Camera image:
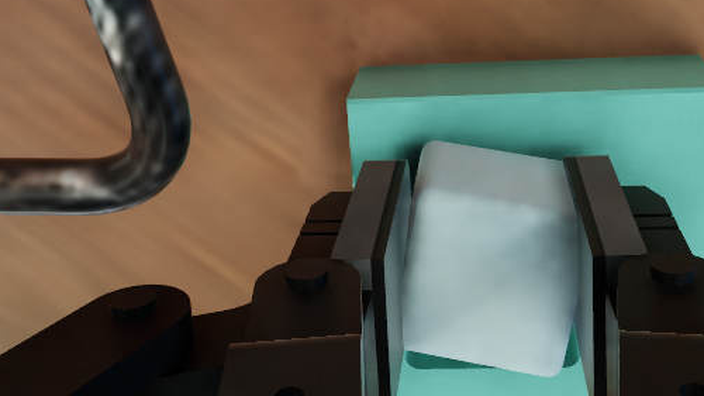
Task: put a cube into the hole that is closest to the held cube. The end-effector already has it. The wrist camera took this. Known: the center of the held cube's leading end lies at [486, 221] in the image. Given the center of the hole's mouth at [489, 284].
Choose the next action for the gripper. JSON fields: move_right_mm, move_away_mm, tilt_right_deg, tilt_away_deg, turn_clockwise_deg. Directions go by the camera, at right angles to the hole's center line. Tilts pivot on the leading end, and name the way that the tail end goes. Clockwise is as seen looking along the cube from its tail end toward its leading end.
{"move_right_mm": 0.5, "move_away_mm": 13.2, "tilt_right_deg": 0, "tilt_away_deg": 1, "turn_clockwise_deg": -14}
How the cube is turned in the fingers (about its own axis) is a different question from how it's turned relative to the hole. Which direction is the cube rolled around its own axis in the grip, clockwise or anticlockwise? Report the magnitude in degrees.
Clockwise, 14 degrees
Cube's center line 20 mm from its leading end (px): [487, 283]
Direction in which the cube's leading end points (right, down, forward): [0.05, -0.20, 0.98]
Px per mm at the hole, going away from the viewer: 5.5
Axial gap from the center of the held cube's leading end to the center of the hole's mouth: 4.4 mm
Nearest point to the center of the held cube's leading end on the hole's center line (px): [489, 297]
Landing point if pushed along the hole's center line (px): [486, 210]
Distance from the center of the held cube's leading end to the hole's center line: 13.2 mm
